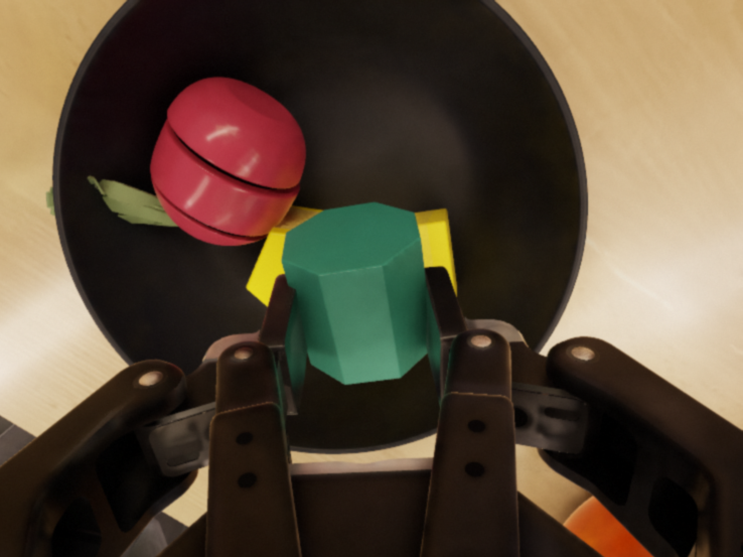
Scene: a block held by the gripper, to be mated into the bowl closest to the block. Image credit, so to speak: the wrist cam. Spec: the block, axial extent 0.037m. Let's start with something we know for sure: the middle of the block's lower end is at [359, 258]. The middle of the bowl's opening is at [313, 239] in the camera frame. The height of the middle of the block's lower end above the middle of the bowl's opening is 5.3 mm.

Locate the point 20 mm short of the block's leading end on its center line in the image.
[360, 293]

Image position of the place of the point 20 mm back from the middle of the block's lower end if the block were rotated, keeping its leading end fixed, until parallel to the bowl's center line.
[354, 281]

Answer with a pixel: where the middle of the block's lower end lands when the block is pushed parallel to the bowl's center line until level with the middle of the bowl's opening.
[360, 252]

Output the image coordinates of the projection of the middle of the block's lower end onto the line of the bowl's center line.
[311, 244]

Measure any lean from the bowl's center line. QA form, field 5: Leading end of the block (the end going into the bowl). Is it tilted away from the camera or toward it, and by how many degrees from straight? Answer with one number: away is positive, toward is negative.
-9°

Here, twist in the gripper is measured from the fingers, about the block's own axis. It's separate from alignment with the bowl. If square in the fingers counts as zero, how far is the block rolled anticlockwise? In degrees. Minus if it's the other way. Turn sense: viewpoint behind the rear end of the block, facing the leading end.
5

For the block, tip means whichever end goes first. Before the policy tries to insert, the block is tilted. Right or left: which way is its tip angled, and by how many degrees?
Left, 8 degrees

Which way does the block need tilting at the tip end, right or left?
Right

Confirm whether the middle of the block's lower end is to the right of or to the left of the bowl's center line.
Right

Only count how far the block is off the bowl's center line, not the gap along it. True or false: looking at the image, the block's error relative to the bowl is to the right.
True

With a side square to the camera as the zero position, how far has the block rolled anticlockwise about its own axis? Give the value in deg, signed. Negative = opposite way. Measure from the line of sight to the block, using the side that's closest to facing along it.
8

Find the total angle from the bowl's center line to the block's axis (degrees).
12
